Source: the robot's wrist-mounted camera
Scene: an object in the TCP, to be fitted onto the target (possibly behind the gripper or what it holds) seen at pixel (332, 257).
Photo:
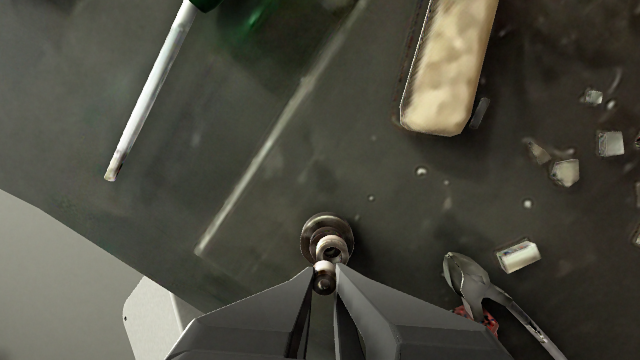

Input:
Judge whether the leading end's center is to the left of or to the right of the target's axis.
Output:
left
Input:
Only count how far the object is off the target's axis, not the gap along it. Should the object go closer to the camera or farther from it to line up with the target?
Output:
Closer
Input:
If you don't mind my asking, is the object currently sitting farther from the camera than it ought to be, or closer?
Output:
farther
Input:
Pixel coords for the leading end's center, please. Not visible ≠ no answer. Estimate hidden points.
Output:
[324, 270]
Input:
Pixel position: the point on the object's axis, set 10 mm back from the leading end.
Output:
[324, 283]
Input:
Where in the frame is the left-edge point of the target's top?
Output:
[315, 257]
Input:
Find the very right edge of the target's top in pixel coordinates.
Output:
[349, 257]
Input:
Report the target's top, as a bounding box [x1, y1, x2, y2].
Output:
[316, 241, 348, 272]
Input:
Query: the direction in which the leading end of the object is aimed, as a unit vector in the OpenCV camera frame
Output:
[0.02, -0.21, 0.98]
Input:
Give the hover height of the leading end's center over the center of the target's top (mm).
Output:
4.0 mm
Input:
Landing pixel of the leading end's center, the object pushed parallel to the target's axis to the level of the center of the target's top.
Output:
[324, 266]
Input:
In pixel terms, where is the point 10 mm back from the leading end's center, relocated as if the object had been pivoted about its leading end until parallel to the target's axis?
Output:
[324, 282]
